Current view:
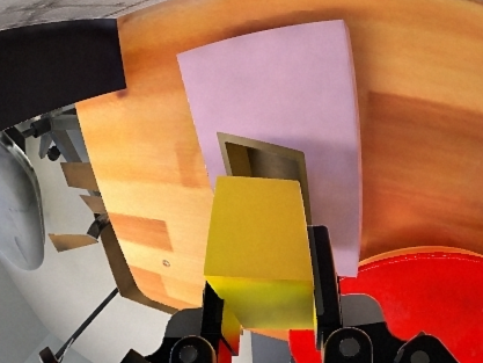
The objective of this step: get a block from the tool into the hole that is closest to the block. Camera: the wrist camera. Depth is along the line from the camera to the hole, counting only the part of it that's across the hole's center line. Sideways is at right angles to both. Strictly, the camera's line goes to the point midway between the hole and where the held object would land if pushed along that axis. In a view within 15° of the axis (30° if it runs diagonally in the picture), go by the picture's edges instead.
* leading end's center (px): [269, 214]
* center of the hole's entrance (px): [268, 195]
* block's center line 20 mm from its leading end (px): [271, 257]
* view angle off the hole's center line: 34°
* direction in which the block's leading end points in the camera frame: [0.02, -0.79, 0.62]
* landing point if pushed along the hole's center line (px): [277, 200]
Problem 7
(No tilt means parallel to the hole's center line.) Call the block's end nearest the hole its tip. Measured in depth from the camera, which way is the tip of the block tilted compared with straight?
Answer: Toward the camera
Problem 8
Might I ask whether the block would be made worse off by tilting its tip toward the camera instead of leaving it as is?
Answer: Yes
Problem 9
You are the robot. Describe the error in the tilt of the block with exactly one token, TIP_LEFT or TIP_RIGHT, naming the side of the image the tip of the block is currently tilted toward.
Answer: TIP_LEFT
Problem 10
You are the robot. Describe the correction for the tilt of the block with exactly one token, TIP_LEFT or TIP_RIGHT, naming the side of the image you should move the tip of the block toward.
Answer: TIP_RIGHT
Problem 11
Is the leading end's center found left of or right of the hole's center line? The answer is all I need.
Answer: right
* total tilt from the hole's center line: 25°
